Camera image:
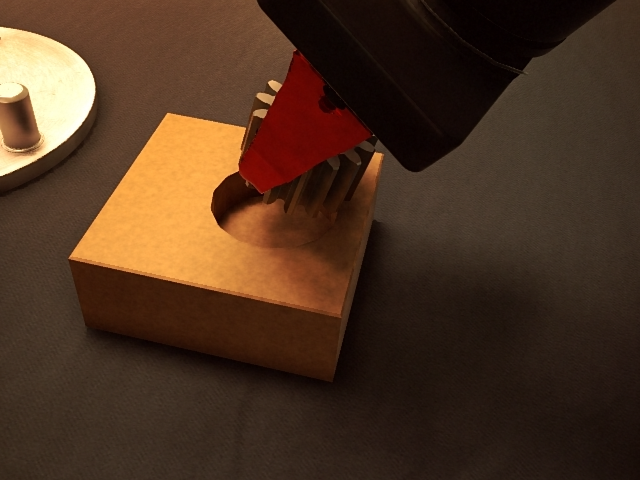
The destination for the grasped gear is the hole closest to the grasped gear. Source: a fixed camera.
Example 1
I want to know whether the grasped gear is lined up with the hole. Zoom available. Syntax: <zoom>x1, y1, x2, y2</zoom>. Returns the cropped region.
<zoom>170, 60, 450, 340</zoom>
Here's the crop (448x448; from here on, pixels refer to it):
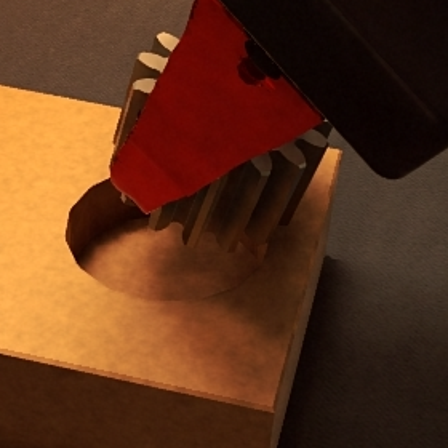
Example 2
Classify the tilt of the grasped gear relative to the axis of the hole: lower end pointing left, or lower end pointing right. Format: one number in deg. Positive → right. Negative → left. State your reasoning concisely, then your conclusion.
Lower end at [204, 176]
10 mm back along its center line: [216, 145]
If it were straight, that would be at [206, 139]
The difference has a component of 10.0 px right
At about 4.71 px/mm, that's 10.0 / 4.71 = 2.1 mm
Its rear end leans asin(2.1 / 10) = 12° that way, so its lower end points left
So: -12
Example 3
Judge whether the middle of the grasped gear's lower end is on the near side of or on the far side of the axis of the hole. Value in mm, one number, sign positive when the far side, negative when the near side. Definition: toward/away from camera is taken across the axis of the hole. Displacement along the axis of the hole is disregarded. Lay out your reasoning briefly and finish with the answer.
Lower end at [204, 176], hole at [168, 229]
Gap along the axis ≈ 8.1 mm
Pushed straight in, it lands at [202, 204]
Its miss has a component of 26.8 px to the far side
Scale that way ≈ 2.96 px/mm
Offset = 26.8 / 2.96 = 9.1 mm
So: +9.1
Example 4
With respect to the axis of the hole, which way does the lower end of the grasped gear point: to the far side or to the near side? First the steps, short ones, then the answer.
Lower end at [204, 176]
10 mm back along its center line: [216, 145]
If it were straight, that would be at [206, 139]
The difference has a component of 4.0 px to the near side
At about 2.85 px/mm, that's 4.0 / 2.85 = 1.4 mm
Its rear end leans asin(1.4 / 10) = 8° that way, so its lower end points to the far side
So: Far side
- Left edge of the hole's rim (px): [65, 224]
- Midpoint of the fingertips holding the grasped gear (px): [207, 144]
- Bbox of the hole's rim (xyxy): [65, 167, 269, 301]
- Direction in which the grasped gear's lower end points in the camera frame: [-0.28, 0.58, 0.76]
